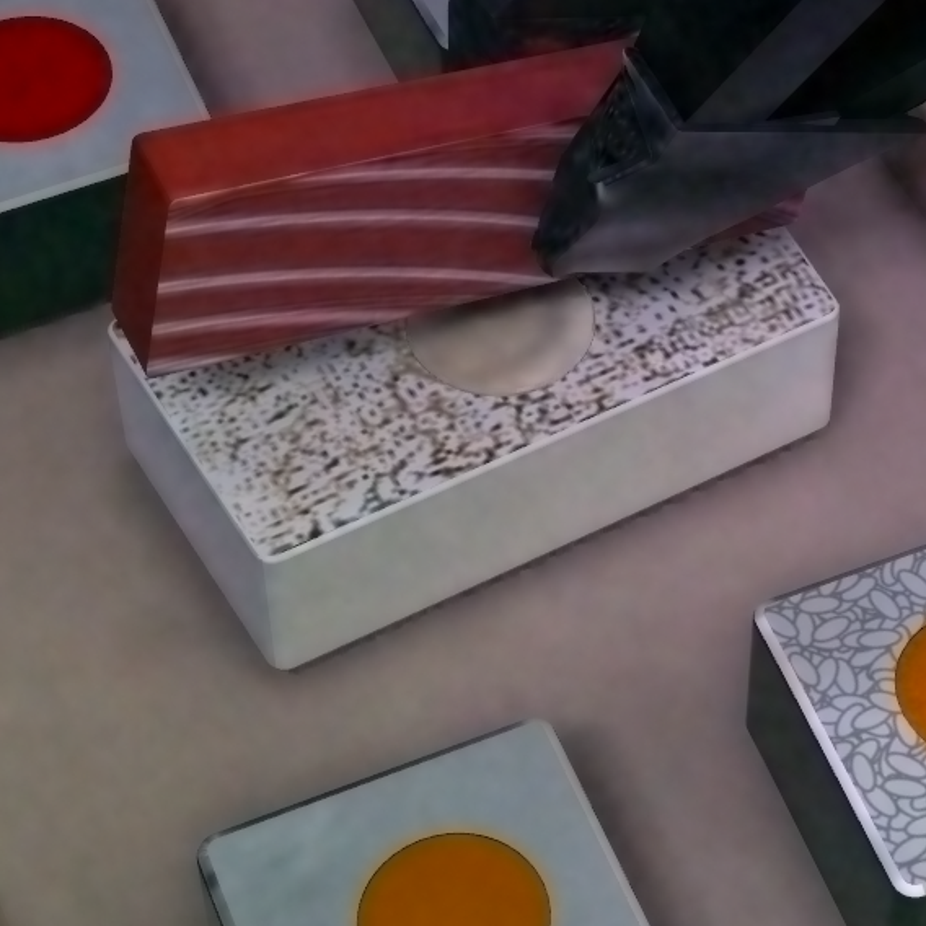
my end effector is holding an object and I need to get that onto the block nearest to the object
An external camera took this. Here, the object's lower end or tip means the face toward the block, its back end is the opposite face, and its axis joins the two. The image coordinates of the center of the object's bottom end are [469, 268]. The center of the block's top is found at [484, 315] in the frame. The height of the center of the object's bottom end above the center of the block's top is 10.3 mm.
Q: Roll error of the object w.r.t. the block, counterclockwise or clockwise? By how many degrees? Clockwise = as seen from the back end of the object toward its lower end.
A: clockwise, 0.9°

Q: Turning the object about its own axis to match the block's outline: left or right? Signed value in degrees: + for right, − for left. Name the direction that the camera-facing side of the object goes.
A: 0.9

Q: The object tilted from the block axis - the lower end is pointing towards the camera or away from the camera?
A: towards

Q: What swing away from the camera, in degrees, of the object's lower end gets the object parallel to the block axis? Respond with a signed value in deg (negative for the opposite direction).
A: 4.4

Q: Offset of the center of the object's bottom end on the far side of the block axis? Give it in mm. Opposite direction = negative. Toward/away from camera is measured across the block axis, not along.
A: -2

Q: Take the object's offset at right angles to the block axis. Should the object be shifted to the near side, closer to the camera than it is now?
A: No
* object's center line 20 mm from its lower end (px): [499, 129]
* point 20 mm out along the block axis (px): [479, 192]
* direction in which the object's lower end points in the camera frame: [-0.22, 0.73, 0.65]
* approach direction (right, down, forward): [-0.06, 0.68, 0.73]
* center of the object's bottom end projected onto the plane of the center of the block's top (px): [472, 331]
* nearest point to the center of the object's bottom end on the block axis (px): [481, 253]
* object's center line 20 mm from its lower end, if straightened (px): [464, 139]
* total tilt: 11.0°
